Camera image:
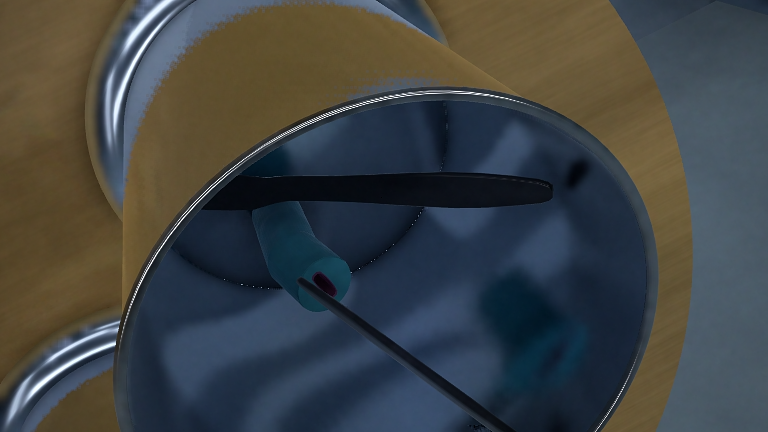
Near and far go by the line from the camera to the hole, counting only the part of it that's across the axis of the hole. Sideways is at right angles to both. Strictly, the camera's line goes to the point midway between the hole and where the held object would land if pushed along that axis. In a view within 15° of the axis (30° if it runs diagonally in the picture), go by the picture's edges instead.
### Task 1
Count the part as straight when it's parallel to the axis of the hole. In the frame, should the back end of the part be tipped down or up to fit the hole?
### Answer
down
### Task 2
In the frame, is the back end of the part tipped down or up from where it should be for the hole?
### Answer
up
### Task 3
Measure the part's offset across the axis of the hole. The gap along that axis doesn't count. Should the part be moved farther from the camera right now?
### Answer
Yes
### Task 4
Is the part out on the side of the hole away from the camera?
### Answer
No
